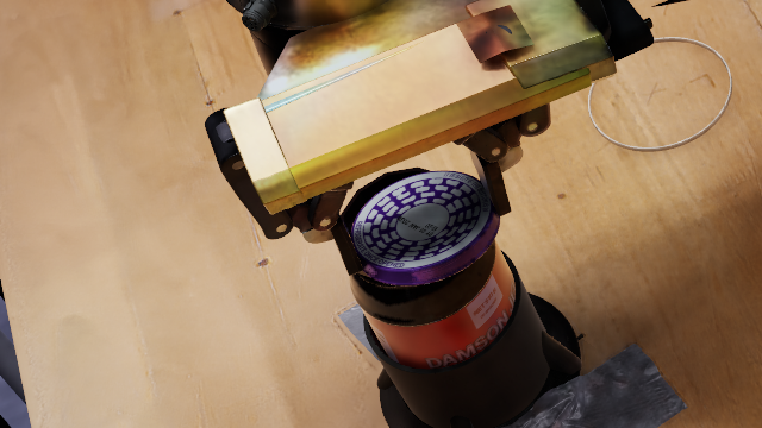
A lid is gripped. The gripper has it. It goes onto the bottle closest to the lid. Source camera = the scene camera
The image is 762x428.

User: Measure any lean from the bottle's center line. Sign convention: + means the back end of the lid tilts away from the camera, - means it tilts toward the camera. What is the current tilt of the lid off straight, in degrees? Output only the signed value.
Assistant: +10
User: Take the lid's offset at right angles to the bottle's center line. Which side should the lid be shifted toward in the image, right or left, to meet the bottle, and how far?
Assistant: Left, 8 mm
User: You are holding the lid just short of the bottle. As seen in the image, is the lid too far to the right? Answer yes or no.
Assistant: Yes
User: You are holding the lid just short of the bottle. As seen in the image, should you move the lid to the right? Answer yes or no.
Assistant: No
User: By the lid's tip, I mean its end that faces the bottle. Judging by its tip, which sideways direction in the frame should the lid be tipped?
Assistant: Right
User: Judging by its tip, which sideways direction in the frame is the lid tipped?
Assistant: Left
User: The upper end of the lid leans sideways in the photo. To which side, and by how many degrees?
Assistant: Right, 5°
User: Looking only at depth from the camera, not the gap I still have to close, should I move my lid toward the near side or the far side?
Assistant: Toward the far side.
